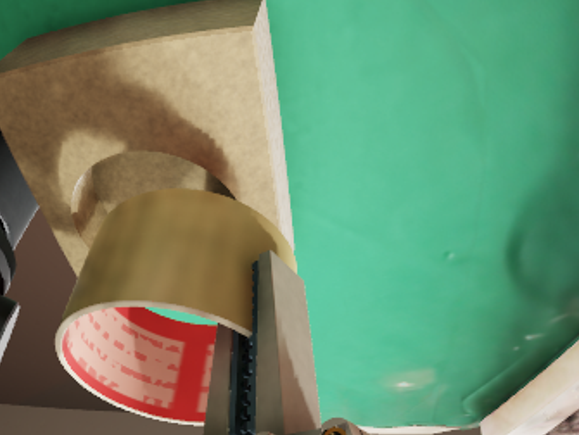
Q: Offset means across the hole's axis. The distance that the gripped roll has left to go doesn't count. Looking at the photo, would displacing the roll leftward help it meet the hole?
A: Yes
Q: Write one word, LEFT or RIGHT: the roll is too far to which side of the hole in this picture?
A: RIGHT
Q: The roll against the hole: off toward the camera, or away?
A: toward the camera
